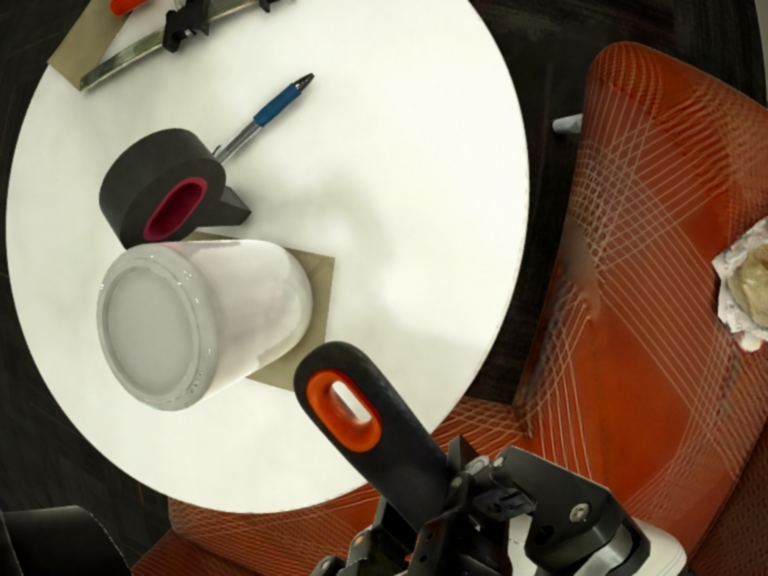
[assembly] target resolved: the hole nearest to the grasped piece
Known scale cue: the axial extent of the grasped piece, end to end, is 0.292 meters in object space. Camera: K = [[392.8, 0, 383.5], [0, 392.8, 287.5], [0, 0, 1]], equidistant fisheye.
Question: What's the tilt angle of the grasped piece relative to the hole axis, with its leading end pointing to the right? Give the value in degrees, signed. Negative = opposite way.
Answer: 1

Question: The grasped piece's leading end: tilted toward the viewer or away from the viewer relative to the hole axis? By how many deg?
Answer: 0 degrees

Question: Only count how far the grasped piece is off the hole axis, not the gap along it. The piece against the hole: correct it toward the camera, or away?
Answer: away

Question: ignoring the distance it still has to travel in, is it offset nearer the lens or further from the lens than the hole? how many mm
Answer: nearer the lens, 26 mm
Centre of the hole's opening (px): (175, 210)
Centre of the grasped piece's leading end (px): (308, 353)
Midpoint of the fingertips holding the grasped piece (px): (434, 474)
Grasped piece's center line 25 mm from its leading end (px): (347, 395)
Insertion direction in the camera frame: [-0.68, -0.73, 0.04]

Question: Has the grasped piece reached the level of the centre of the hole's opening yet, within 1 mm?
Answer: No
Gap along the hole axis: 111 mm
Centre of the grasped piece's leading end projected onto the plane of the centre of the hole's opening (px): (168, 183)
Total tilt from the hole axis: 1 degree
